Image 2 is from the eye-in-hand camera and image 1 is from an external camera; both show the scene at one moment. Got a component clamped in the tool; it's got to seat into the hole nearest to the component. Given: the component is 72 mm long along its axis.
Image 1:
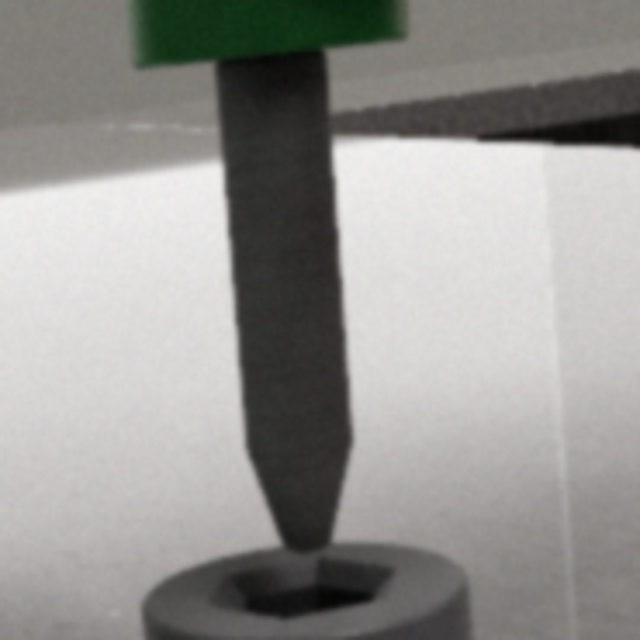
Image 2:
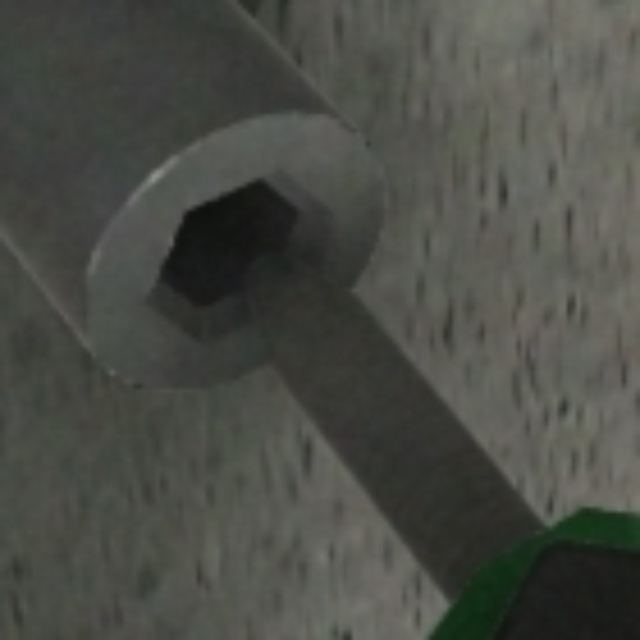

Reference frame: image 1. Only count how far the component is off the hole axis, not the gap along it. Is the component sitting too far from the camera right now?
No
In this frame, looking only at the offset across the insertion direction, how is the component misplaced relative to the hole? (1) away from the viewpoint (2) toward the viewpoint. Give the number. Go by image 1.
2
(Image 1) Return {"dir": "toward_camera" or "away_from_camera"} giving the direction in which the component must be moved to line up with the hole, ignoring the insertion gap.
{"dir": "away_from_camera"}
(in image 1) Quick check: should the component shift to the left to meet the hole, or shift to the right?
It should shift to the left.
